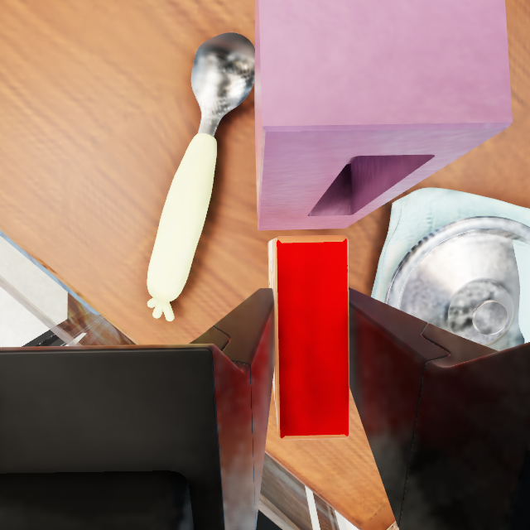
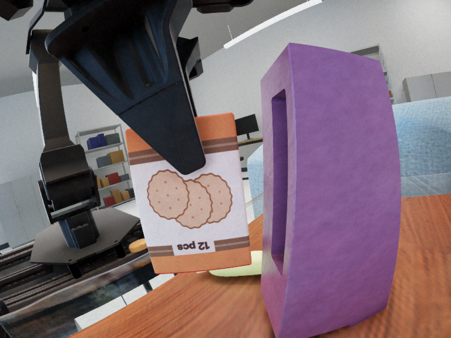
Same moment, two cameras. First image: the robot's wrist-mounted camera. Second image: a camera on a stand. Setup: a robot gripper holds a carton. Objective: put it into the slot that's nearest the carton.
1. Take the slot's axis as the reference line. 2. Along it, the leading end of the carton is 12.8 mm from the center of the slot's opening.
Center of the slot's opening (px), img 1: (352, 194)
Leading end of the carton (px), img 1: (296, 238)
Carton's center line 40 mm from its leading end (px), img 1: (298, 359)
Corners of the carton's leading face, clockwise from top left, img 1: (267, 240), (274, 236), (349, 234), (309, 239)
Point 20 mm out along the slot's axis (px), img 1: (354, 258)
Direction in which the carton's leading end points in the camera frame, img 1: [-0.02, -1.00, -0.05]
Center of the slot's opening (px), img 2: (279, 186)
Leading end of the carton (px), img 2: (242, 191)
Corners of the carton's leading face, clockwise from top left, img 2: (233, 111), (252, 265), (247, 249), (230, 117)
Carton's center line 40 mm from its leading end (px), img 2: (159, 201)
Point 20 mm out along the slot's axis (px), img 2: (229, 189)
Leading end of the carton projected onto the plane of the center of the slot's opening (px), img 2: (268, 189)
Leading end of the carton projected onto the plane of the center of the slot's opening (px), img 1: (295, 199)
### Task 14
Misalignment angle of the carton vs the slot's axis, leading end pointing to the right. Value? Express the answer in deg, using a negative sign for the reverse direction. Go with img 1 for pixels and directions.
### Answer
1
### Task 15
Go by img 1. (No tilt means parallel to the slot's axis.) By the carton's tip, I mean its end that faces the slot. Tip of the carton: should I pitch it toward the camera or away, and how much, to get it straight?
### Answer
Away, 6°
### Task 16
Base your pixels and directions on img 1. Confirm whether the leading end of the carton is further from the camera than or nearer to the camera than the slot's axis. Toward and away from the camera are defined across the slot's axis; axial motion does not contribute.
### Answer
Further
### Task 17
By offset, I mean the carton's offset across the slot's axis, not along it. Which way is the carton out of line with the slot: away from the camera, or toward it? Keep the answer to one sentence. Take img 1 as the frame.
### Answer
It is out of line away from the camera.
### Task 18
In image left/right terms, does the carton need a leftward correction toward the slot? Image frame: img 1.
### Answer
No
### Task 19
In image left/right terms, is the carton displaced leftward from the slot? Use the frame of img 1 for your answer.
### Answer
Yes
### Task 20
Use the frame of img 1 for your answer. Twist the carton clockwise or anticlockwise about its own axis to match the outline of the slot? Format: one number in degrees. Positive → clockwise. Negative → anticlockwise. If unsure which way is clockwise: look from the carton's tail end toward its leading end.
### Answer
1
